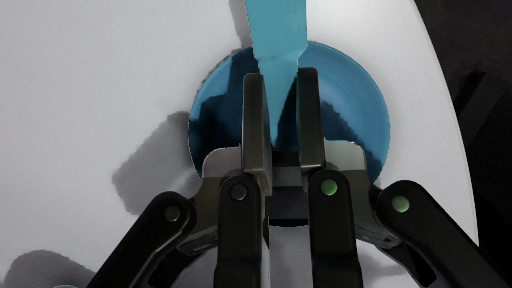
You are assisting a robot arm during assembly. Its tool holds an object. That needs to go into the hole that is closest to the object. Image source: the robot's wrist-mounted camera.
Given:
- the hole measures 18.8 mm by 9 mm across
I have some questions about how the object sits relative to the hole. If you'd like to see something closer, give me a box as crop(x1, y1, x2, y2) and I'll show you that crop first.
crop(190, 40, 370, 220)
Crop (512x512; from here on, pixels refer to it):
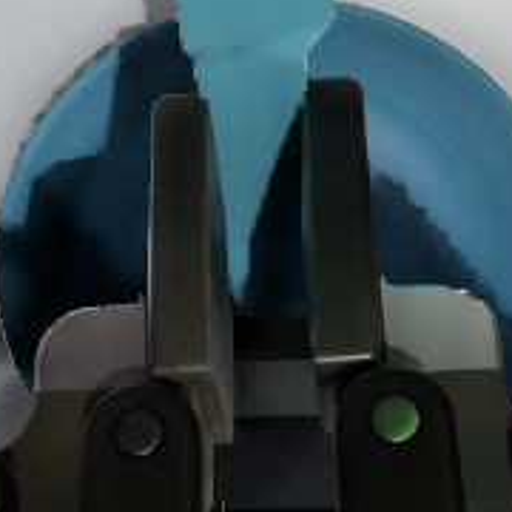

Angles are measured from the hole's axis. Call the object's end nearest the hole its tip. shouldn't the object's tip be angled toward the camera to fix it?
yes

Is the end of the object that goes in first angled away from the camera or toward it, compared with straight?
away

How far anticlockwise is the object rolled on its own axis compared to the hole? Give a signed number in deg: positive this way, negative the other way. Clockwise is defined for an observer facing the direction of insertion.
-1

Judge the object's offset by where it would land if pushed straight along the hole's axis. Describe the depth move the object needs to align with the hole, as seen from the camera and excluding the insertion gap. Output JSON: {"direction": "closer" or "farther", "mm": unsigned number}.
{"direction": "farther", "mm": 3.2}

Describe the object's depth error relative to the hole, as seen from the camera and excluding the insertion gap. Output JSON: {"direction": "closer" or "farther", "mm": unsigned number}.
{"direction": "closer", "mm": 3.2}
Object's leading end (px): (280, 312)
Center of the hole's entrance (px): (280, 336)
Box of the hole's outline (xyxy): [219, 311, 341, 362]
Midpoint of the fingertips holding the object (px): (265, 134)
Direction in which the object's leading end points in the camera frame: [0.13, 0.55, 0.82]
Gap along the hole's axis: 0.0107 m
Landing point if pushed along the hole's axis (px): (285, 352)
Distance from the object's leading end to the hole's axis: 0.0032 m
